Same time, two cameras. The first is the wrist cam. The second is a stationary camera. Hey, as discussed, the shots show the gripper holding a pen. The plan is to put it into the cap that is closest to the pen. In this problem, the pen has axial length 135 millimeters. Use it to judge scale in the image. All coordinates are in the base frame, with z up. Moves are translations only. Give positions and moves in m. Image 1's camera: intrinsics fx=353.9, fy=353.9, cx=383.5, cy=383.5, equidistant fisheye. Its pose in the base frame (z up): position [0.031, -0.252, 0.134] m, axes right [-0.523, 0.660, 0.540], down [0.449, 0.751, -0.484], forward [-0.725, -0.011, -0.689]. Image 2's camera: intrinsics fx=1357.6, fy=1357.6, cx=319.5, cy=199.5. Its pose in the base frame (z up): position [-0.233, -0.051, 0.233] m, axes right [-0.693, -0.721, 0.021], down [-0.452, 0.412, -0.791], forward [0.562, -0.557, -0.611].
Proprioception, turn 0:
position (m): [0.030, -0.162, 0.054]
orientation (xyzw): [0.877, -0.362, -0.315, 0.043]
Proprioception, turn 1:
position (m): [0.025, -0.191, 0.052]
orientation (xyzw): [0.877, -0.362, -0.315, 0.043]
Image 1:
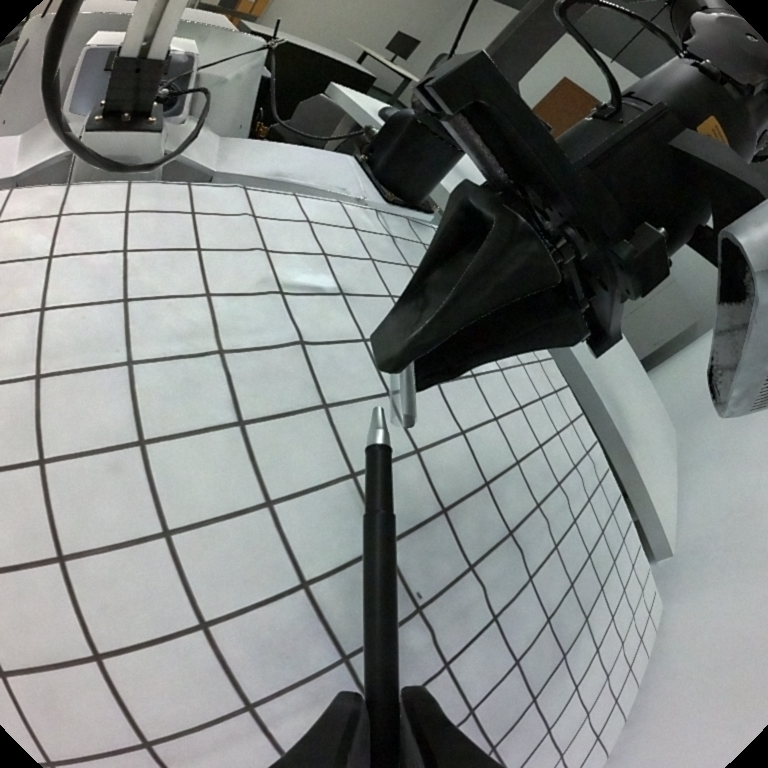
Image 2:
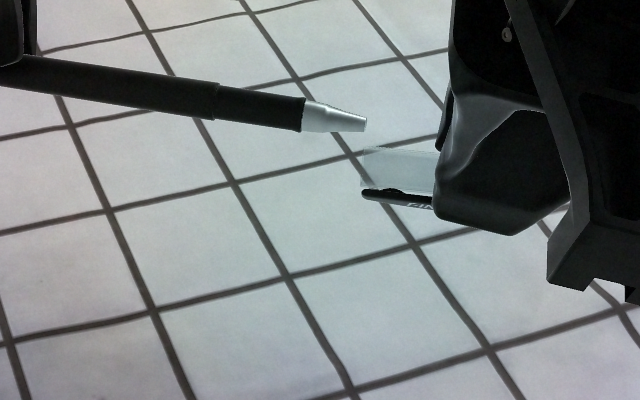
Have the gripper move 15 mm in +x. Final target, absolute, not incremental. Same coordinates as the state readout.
[0.040, -0.191, 0.052]

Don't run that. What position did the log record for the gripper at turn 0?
[0.030, -0.162, 0.054]

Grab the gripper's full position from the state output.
[0.025, -0.191, 0.052]
